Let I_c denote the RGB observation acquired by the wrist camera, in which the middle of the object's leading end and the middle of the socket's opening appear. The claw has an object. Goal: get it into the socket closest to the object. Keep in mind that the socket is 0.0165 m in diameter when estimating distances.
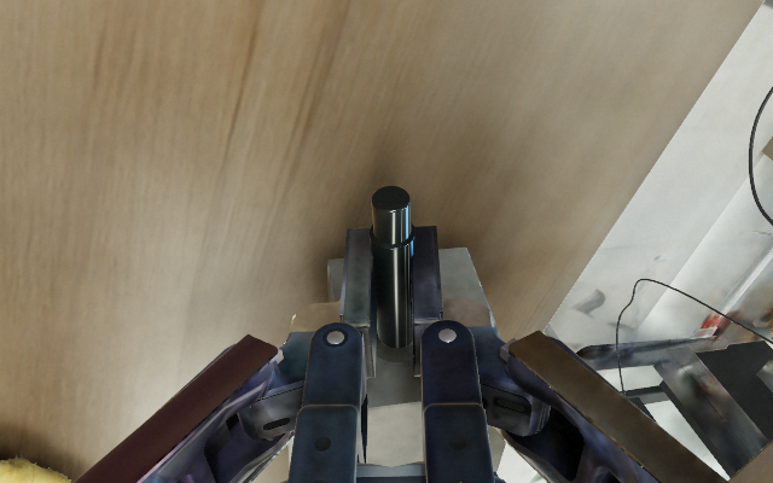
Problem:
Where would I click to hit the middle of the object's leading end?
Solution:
(397, 332)
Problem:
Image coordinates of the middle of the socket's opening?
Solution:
(395, 340)
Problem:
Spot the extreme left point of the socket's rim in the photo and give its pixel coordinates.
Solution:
(368, 338)
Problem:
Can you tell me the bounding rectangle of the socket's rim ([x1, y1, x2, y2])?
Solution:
[368, 320, 422, 362]
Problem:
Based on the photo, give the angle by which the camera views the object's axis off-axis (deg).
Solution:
35°
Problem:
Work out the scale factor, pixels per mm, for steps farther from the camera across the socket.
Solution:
2.5
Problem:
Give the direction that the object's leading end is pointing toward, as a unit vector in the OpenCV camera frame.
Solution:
[0.04, 0.68, 0.73]
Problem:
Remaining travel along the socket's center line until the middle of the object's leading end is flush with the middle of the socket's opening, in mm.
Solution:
3 mm
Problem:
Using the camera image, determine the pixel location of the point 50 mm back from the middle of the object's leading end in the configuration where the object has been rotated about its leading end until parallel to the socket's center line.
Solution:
(407, 206)
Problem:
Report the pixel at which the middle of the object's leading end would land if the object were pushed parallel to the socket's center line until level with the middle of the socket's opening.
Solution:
(396, 339)
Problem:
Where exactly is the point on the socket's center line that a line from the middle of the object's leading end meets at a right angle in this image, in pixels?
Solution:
(396, 333)
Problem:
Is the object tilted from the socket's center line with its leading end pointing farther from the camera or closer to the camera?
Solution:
Farther
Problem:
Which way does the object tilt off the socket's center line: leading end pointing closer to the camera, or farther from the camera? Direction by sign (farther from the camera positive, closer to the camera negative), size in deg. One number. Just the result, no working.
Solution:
+5
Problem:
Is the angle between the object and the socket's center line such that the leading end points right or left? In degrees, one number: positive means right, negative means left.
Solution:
+4
